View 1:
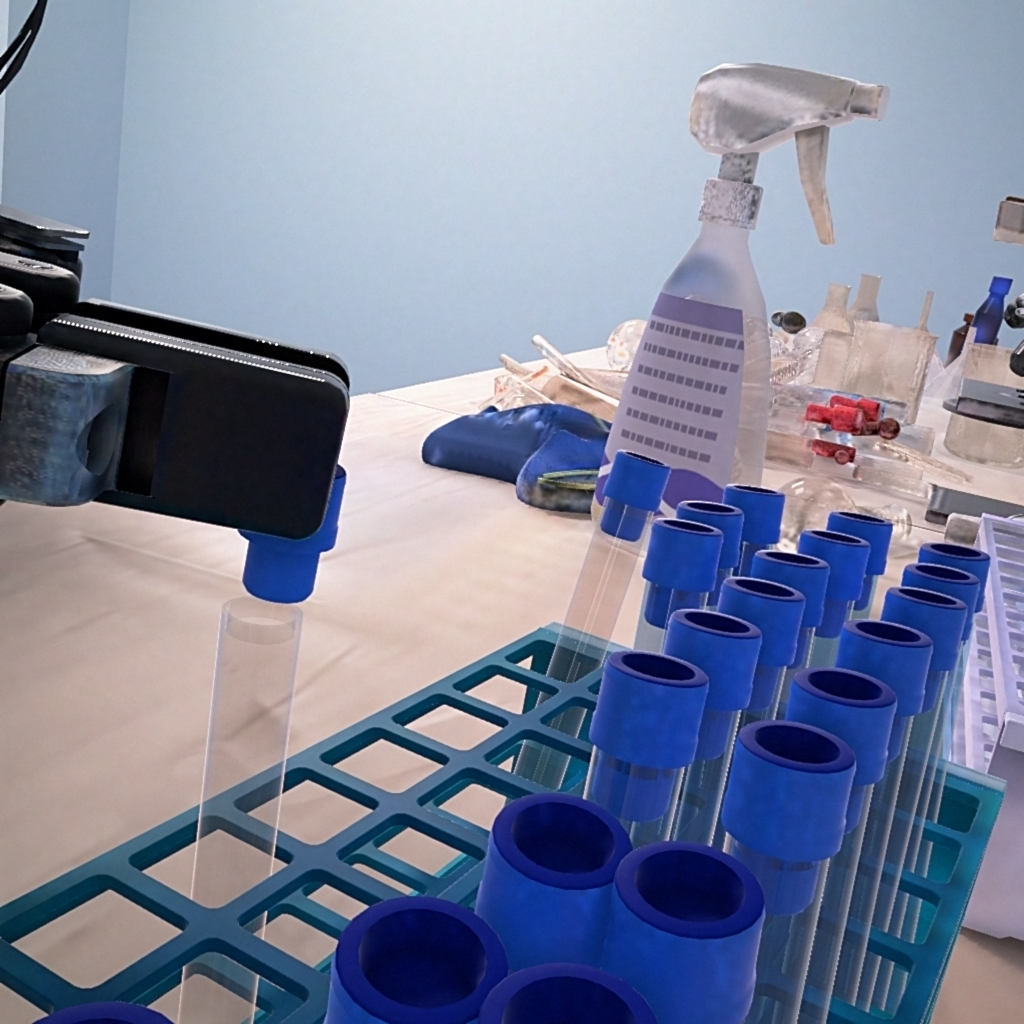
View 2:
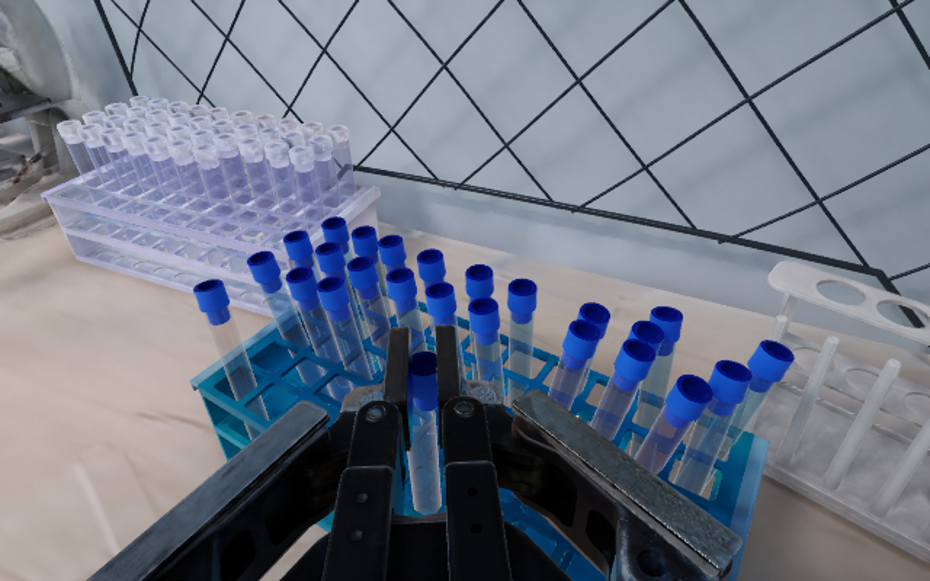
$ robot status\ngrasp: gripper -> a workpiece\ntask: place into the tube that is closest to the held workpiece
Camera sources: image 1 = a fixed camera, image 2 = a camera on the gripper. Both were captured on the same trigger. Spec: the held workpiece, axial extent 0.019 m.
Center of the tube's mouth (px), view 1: [262, 611]
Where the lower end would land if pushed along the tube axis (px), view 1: [273, 621]

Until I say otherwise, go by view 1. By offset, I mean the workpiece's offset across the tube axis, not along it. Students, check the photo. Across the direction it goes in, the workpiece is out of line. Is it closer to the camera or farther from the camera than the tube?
Closer

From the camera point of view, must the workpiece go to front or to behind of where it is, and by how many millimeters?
To behind, 3.4 mm
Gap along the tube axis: 4.6 mm
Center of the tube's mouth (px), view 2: [419, 415]
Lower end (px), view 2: [427, 402]
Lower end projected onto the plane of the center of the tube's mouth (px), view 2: [428, 411]
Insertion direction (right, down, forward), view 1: [-0.16, 0.95, 0.27]
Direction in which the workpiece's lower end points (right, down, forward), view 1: [-0.22, 0.94, 0.26]
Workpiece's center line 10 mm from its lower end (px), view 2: [425, 382]

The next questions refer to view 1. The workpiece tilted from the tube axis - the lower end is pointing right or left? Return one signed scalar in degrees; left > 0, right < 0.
3.6

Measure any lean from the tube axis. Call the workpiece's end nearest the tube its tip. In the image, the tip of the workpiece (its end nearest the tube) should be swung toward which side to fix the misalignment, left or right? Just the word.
right
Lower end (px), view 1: [276, 591]
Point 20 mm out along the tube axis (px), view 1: [277, 479]
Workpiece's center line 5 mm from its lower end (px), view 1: [282, 558]
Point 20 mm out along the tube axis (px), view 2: [415, 376]
